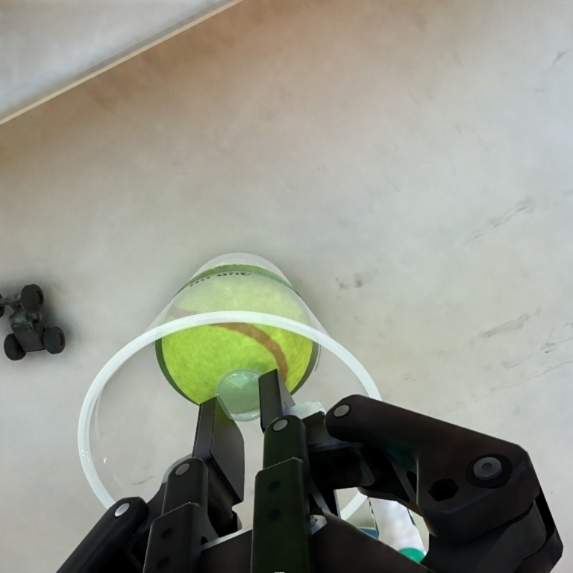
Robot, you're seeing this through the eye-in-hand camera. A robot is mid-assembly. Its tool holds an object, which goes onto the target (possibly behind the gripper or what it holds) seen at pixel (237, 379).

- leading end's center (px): (243, 391)
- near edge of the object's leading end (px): (244, 366)
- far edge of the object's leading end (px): (243, 415)
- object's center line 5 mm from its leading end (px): (243, 397)
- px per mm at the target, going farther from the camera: 2.2
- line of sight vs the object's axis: 27°
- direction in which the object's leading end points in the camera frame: [-0.07, -0.28, 0.96]
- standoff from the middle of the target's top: 5.7 mm
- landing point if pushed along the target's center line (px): (243, 382)
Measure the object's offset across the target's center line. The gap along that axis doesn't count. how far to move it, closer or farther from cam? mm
closer, 1.7 mm
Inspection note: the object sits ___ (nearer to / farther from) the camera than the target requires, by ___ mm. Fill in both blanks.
Farther from, 1.7 mm
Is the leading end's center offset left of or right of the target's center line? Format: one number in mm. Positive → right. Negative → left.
2.6
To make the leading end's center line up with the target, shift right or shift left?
left
